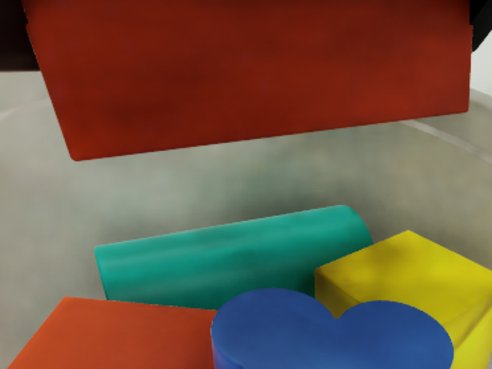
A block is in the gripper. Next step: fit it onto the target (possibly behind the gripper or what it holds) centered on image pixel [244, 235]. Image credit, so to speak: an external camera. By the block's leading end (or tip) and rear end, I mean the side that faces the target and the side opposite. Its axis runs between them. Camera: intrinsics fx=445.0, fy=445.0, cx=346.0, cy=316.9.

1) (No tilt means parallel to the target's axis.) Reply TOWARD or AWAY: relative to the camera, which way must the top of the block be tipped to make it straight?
TOWARD
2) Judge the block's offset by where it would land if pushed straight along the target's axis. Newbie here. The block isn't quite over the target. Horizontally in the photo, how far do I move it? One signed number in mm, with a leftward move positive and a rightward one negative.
+5.0 mm
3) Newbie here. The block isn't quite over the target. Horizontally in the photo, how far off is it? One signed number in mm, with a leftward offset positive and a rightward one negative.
-5.0 mm
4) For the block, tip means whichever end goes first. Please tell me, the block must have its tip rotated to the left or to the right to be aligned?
To the left.
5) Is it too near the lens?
Yes
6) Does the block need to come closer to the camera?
No.
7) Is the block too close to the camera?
Yes.
